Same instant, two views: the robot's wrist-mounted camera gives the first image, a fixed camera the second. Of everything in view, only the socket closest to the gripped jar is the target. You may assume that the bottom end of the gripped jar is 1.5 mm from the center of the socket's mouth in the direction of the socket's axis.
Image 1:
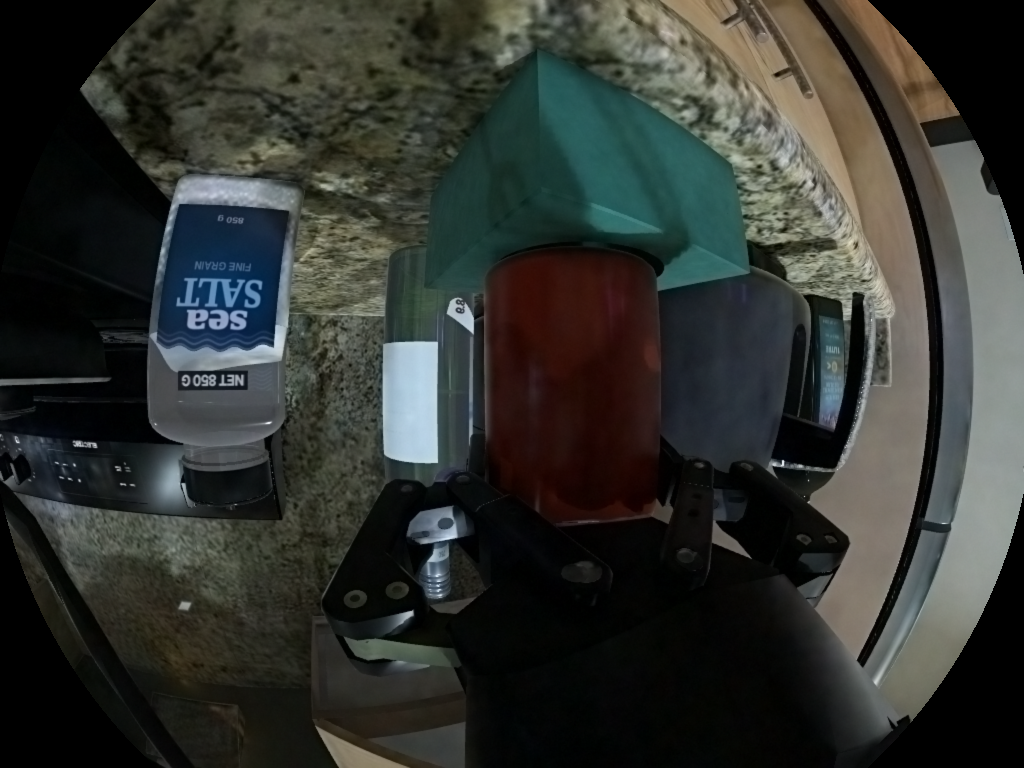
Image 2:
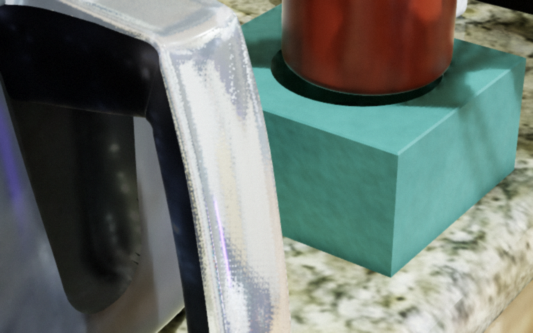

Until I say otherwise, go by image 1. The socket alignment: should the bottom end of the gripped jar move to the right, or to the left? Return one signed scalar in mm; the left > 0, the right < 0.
-4

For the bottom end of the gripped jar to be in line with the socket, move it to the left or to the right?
right

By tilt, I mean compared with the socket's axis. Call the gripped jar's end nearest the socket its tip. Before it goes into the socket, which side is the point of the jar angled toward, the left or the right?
It's angled toward the left.

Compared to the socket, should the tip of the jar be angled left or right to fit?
Right.

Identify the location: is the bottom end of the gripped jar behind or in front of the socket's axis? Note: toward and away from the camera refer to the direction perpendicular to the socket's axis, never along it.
in front

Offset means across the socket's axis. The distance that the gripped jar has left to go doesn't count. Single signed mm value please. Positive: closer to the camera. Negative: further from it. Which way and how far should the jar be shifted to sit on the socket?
-4
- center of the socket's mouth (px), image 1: (580, 271)
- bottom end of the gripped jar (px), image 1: (569, 271)
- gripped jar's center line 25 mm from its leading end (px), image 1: (571, 330)
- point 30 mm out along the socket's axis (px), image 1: (580, 339)
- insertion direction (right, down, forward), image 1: [0.01, -1.00, -0.03]
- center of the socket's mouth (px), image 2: (356, 67)
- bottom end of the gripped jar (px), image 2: (366, 59)
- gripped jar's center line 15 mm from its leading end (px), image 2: (367, 27)
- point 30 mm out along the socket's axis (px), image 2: (359, 1)
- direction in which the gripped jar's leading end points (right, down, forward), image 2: [-0.01, 0.86, 0.52]
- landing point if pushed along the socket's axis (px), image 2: (366, 62)
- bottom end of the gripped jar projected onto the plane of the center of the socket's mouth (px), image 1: (569, 268)

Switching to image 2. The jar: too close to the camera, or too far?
Too far
